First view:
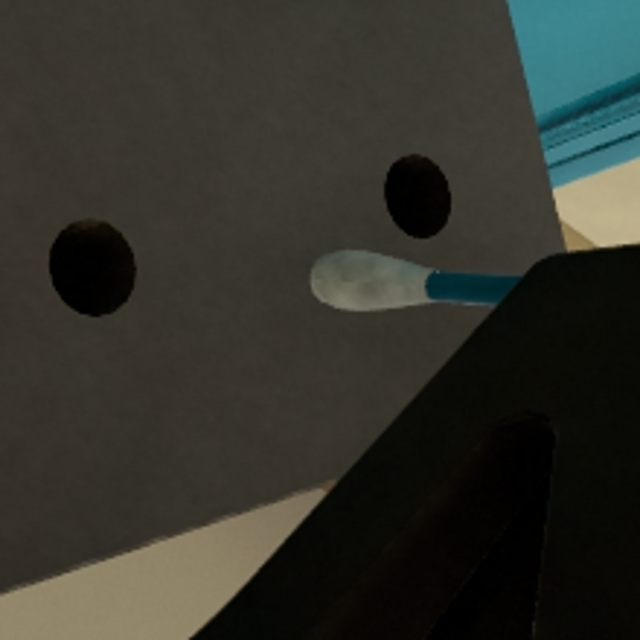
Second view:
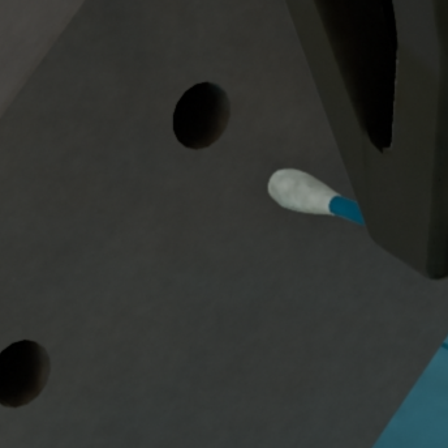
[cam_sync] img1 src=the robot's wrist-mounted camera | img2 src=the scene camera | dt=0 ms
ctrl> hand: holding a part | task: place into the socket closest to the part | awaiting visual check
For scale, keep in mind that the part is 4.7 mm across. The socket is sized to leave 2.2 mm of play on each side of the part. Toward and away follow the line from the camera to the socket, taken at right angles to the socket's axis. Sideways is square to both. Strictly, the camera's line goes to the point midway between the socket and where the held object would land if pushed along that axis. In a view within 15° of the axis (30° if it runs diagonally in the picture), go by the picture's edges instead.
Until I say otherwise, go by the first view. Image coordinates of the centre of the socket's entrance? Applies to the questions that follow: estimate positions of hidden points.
(93, 267)
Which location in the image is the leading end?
(319, 277)
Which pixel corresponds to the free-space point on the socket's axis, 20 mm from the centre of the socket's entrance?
(209, 234)
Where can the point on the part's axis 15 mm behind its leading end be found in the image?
(441, 286)
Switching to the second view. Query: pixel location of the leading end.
(276, 183)
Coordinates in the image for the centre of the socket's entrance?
(201, 115)
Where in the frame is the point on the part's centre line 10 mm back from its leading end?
(317, 198)
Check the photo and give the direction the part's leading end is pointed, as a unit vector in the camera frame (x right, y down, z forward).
[-0.50, -0.15, 0.85]
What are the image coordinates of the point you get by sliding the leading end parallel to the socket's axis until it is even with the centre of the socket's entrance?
(154, 124)
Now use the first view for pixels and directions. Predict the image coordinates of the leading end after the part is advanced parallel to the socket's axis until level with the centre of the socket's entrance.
(151, 315)
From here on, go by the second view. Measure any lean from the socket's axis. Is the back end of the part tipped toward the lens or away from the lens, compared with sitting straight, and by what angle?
Toward the lens, 10°
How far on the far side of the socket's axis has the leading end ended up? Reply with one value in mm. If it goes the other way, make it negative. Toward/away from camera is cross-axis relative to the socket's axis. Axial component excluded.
-7
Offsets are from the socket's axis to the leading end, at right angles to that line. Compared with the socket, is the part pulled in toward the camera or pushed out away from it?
Pulled in
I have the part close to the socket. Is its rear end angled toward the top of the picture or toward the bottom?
Top
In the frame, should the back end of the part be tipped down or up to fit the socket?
down
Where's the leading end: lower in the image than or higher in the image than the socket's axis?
lower
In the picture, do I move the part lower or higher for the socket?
Move it higher in the picture.
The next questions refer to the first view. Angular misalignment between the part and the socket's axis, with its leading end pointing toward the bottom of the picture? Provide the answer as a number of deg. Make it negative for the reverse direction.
-10
